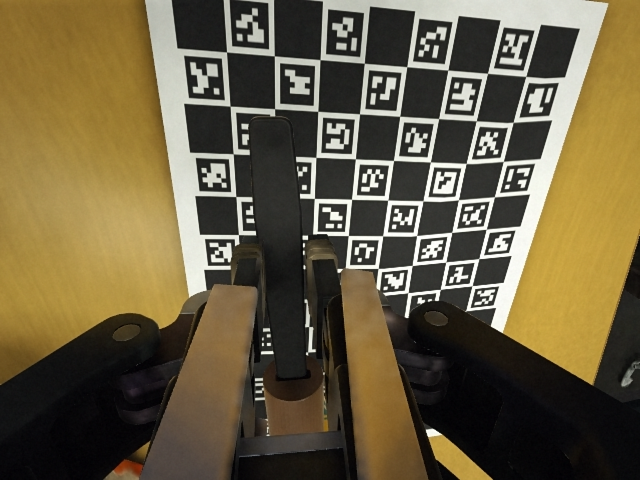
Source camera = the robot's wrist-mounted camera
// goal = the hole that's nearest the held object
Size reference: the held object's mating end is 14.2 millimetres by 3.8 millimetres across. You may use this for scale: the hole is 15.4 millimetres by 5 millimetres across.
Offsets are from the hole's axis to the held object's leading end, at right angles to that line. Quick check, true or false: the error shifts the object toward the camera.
True
